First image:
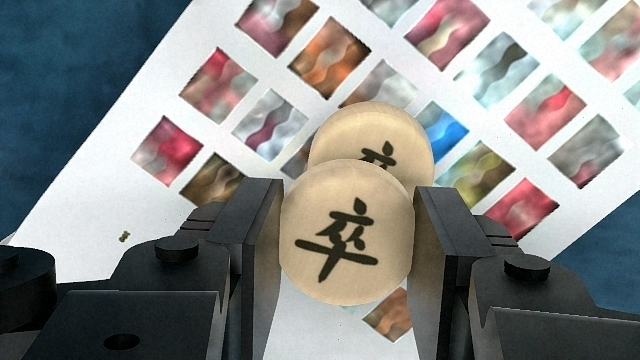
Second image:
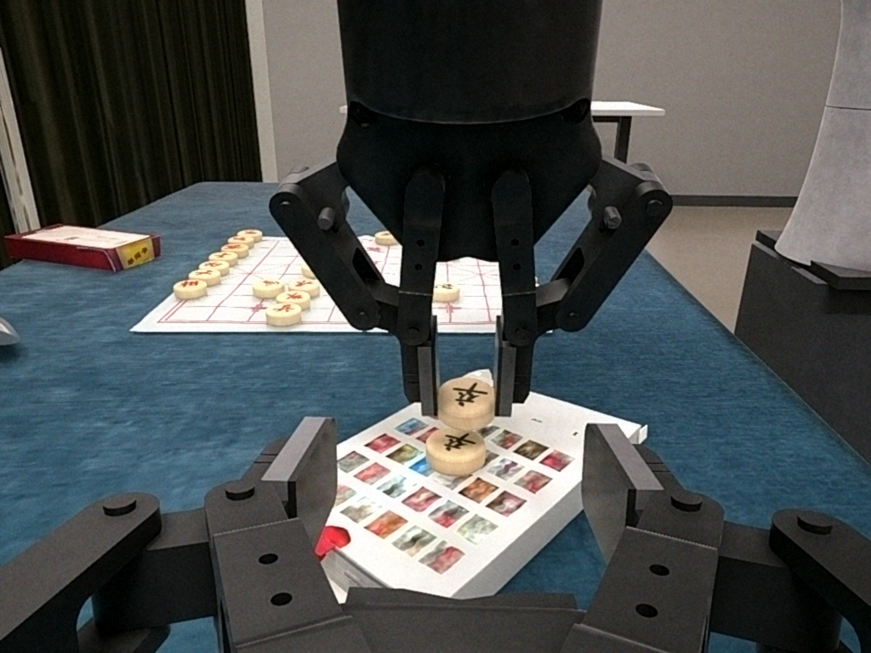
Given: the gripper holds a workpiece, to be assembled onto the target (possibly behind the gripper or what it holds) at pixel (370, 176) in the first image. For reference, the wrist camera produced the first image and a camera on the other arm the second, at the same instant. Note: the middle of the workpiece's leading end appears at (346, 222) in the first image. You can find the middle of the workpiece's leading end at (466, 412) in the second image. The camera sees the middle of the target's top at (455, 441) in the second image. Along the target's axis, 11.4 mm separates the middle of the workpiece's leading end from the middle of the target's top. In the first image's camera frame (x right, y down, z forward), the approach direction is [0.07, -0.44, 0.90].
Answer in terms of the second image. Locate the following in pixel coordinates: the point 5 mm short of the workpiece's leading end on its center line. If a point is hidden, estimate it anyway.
(466, 403)
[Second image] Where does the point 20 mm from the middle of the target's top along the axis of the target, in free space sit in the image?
(456, 399)
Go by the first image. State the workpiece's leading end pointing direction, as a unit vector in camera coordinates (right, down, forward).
[0.04, -0.28, 0.96]
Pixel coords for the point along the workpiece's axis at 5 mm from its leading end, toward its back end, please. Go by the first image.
(346, 232)
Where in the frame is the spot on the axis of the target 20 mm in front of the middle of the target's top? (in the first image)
(370, 226)
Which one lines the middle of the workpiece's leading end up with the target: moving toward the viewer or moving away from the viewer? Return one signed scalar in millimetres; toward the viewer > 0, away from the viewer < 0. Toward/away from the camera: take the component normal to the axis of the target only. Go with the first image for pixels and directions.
4.4
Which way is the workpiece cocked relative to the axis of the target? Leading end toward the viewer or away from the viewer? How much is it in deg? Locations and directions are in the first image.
10° away
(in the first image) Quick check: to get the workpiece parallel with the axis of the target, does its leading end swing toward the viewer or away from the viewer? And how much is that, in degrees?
10° toward
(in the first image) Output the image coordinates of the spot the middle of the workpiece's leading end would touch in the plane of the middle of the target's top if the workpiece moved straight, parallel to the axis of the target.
(348, 194)
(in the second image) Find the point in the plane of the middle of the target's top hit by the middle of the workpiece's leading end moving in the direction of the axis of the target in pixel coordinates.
(465, 435)
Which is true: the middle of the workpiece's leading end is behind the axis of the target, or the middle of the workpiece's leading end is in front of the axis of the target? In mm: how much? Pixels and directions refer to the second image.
4.5 mm behind
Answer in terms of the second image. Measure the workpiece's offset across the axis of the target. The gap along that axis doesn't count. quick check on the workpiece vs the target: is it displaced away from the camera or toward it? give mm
away from the camera, 4.5 mm
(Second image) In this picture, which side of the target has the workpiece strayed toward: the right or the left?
It has strayed toward the right.
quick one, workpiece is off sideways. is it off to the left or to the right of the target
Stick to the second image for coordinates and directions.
to the right
